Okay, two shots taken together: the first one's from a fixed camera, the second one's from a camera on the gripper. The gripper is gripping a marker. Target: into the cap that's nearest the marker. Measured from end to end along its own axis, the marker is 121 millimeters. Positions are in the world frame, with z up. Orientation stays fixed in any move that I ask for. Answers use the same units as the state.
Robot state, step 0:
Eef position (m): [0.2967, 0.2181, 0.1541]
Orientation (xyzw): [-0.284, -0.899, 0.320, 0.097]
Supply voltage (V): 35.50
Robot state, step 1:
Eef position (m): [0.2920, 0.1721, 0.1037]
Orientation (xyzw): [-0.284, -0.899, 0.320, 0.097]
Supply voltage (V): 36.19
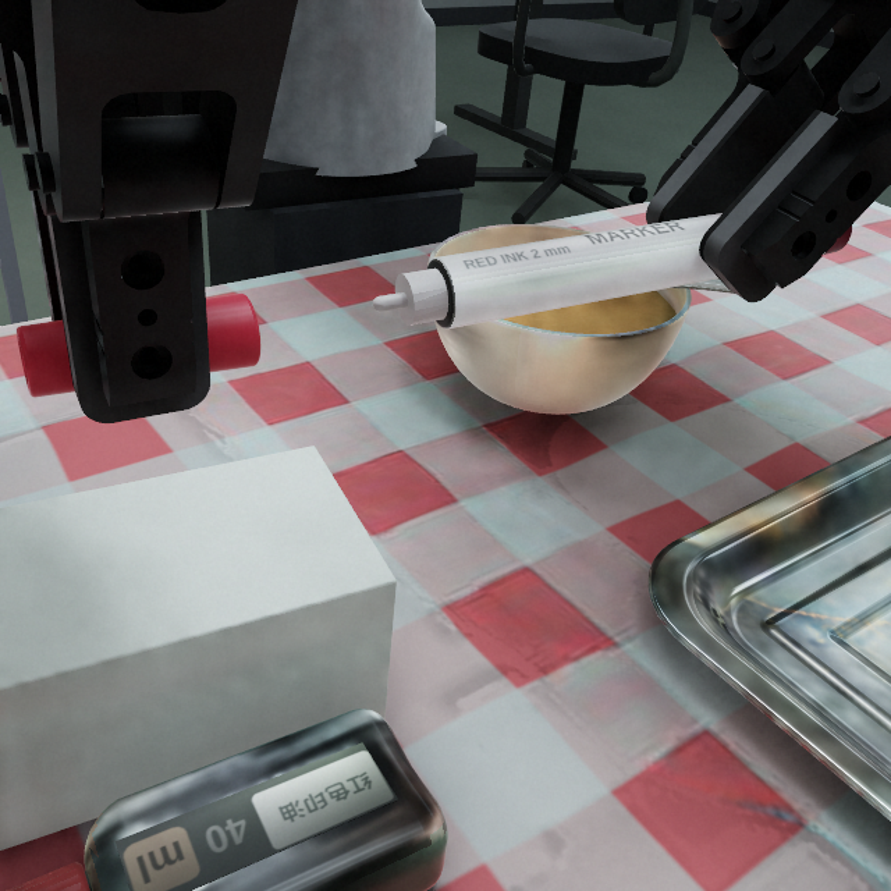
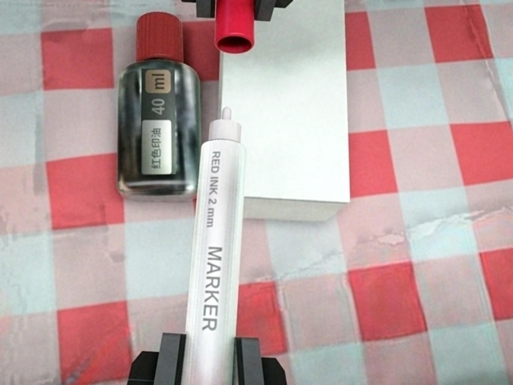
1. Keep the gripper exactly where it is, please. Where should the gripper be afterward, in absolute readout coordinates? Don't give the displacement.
[0.2920, 0.1721, 0.1037]

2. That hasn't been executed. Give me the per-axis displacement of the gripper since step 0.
[-0.0047, -0.0460, -0.0504]
